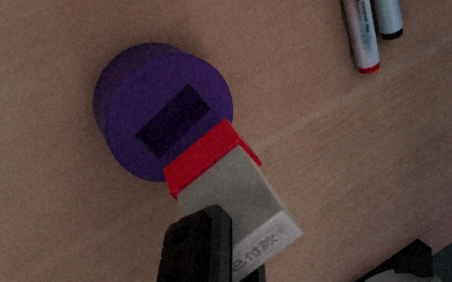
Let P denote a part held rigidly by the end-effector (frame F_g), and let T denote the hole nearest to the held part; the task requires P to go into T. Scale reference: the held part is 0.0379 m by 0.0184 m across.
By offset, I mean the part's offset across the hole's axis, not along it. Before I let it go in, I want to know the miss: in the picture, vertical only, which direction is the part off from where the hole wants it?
Down

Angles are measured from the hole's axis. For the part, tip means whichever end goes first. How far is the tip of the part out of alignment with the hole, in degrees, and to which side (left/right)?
10.0 degrees, right

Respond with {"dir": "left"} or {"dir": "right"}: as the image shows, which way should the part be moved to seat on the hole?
{"dir": "left"}

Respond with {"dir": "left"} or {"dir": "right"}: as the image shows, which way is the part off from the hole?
{"dir": "right"}

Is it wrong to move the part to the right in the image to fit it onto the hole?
Yes

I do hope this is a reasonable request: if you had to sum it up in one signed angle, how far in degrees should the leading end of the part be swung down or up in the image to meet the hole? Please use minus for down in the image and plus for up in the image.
-4.8°

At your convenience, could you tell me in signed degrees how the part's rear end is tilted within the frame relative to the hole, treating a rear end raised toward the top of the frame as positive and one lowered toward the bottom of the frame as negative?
-4.8°
